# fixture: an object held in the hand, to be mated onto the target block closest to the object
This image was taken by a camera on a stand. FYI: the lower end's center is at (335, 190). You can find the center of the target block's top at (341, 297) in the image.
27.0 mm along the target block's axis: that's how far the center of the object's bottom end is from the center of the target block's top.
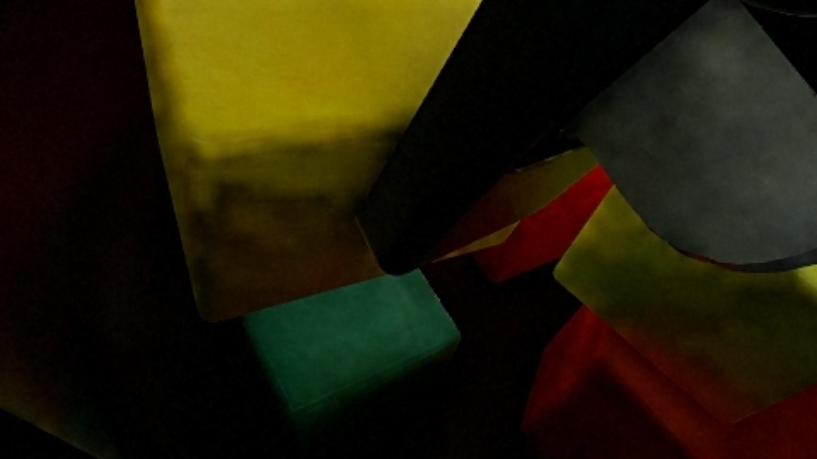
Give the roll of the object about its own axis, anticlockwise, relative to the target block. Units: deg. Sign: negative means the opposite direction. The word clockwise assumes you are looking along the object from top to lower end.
-5

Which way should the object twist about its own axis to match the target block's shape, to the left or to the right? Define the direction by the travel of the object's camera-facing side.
right

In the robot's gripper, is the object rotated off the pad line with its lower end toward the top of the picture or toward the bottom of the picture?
down

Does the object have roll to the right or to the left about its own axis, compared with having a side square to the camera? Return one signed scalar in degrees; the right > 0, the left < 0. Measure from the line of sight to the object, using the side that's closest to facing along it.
32

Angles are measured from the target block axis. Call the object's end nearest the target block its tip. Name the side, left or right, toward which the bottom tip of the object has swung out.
left

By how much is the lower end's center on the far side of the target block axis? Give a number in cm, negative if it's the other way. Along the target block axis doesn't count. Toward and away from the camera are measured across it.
0.08

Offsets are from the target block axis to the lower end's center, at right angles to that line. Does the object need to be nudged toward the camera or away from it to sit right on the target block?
Toward it

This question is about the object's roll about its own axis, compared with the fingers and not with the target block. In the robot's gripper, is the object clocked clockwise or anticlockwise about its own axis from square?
clockwise

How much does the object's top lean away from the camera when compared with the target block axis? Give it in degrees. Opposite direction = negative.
-2

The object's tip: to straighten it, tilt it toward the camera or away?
Toward, by 2°.

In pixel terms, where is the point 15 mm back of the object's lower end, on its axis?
(356, 109)

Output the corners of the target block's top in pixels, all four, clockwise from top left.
(215, 257), (380, 202), (466, 337), (289, 422)

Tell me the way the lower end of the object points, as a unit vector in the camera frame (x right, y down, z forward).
[-0.26, 0.51, 0.82]

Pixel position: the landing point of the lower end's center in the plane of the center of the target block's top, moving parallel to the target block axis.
(326, 291)

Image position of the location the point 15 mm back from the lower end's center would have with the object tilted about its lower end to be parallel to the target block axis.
(343, 103)
